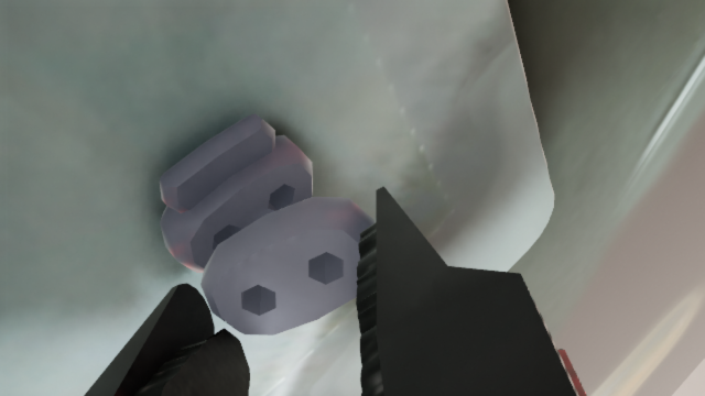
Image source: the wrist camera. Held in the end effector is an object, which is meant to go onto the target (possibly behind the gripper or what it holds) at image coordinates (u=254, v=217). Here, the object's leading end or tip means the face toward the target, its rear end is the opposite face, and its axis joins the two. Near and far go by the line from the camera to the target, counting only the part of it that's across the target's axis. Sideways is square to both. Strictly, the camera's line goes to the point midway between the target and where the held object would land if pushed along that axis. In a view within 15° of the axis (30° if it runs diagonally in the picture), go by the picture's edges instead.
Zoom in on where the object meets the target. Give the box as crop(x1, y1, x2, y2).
crop(180, 50, 470, 340)
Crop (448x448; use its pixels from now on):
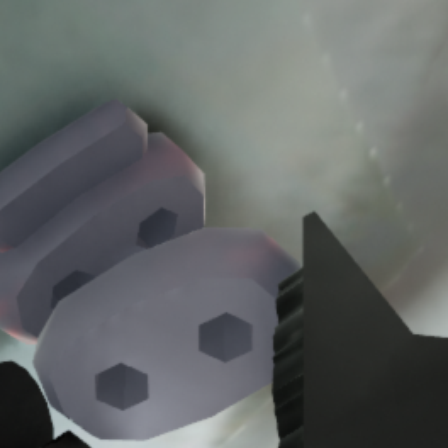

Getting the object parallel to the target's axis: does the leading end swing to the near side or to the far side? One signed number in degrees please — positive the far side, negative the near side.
-28

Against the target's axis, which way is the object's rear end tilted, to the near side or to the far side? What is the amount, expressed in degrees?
28° to the near side

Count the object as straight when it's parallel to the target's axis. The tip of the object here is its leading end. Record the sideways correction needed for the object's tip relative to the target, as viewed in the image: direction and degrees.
Left, 24°

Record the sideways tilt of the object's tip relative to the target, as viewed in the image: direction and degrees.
Right, 24°

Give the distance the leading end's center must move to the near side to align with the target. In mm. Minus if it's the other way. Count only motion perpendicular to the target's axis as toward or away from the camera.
-0.3

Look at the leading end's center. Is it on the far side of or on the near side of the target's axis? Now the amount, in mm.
0.3 mm to the near side

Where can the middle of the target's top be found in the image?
x=114, y=259

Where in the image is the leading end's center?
x=174, y=309

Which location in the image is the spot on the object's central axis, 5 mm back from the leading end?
x=173, y=345

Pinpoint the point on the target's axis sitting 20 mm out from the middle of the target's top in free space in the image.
x=256, y=407

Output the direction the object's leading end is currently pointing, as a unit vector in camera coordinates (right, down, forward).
[-0.06, -0.50, 0.87]

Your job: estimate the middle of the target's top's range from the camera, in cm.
9.3 cm

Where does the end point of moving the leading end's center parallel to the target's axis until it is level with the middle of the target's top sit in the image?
x=119, y=252

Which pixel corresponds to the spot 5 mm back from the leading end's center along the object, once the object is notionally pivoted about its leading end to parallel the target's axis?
x=210, y=346
